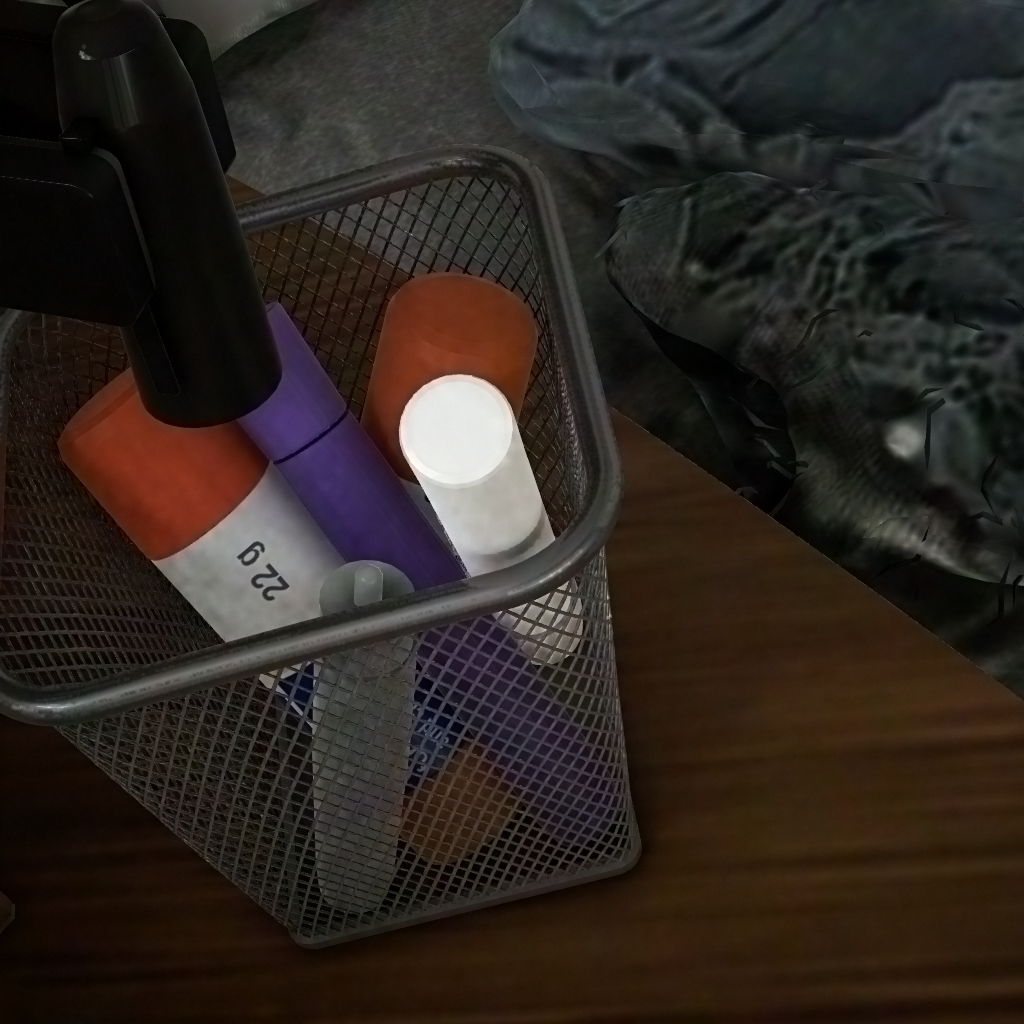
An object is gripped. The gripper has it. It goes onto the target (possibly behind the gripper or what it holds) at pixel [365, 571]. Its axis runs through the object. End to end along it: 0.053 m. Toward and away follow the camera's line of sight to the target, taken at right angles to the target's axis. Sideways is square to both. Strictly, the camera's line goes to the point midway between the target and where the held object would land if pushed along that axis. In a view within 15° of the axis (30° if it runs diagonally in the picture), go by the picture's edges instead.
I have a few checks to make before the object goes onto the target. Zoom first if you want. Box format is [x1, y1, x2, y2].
[0, 130, 560, 690]
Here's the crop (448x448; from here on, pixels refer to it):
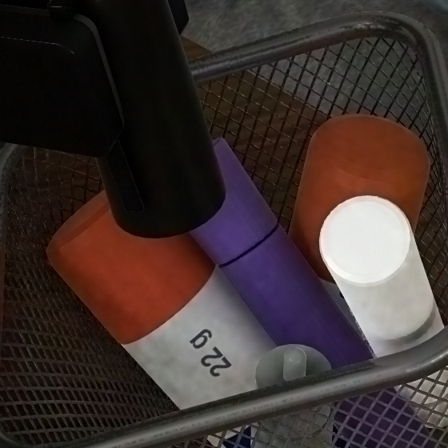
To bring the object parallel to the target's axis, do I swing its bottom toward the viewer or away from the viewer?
away
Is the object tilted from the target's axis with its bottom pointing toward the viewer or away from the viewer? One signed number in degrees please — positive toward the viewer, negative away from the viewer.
2
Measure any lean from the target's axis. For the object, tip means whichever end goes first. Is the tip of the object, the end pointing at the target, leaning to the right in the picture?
No
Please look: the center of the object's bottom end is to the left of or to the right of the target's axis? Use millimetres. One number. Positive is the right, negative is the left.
-6.7
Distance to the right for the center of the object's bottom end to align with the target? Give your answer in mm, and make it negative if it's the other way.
6.7
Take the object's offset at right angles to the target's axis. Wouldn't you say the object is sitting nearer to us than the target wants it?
No
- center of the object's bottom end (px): (169, 201)
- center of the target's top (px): (292, 352)
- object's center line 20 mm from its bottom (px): (138, 99)
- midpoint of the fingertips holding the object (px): (133, 38)
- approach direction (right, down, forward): [0.25, 0.64, 0.73]
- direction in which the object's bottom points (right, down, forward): [0.13, 0.72, 0.68]
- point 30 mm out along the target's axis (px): (236, 240)
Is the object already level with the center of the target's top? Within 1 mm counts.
no
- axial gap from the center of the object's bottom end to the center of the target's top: 40.1 mm
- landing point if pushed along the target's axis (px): (250, 354)
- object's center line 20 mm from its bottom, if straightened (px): (121, 110)
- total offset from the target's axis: 8.0 mm
